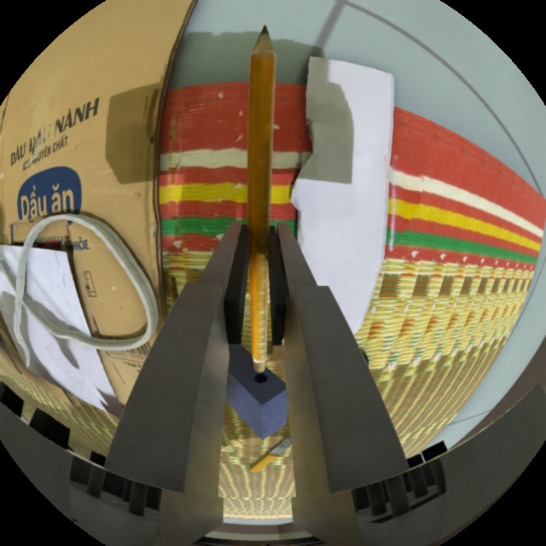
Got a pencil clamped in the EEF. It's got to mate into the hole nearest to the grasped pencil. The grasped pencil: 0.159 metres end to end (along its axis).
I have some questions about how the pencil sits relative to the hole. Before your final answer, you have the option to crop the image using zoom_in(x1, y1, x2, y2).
zoom_in(220, 310, 320, 410)
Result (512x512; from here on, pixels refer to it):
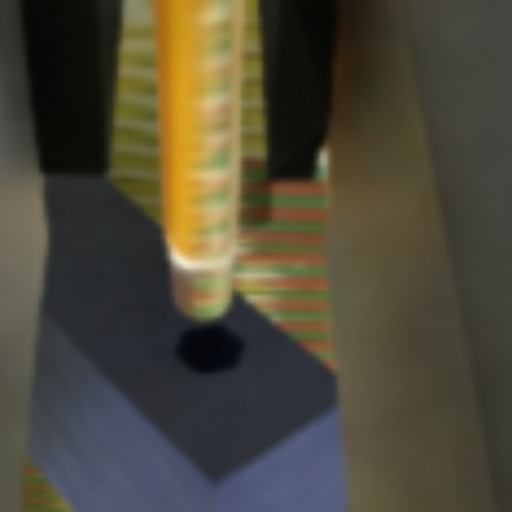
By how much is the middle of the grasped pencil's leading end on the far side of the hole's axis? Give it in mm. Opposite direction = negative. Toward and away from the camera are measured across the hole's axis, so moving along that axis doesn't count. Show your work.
Leading end at (202,299), hole at (209,348)
Gap along the axis ≈ 11.5 mm
Pushed straight in, it lands at (203,361)
Its miss has a component of 12.3 px towards the camera
Scale that way ≈ 5.8 px/mm
Offset = 12.3 / 5.8 = 2.1 mm
So: -2.1
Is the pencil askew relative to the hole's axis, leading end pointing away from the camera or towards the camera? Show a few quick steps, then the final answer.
Leading end at (202,299)
30 mm back along its center line: (200,141)
If it were straight, that would be at (200,98)
The difference has a component of 37.8 px towards the camera
At about 5.88 px/mm, that's 37.8 / 5.88 = 6.4 mm
Its back end leans asin(6.4 / 30) = 12° that way, so its leading end points away from the camera
So: away
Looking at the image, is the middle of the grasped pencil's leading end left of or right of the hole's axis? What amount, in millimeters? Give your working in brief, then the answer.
Leading end at (202,299), hole at (209,348)
Gap along the axis ≈ 11.5 mm
Pushed straight in, it lands at (203,361)
Its miss has a component of 5.8 px left
Scale that way ≈ 8.07 px/mm
Offset = 5.8 / 8.07 = 0.7 mm
So: 0.7 mm left
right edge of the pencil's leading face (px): (232,299)
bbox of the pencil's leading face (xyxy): [174, 275, 231, 323]
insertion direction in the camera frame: [-0.03, 0.93, 0.36]
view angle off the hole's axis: 41°
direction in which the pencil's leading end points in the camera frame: [-0.04, 0.83, 0.55]
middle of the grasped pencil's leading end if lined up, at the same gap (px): (208,286)
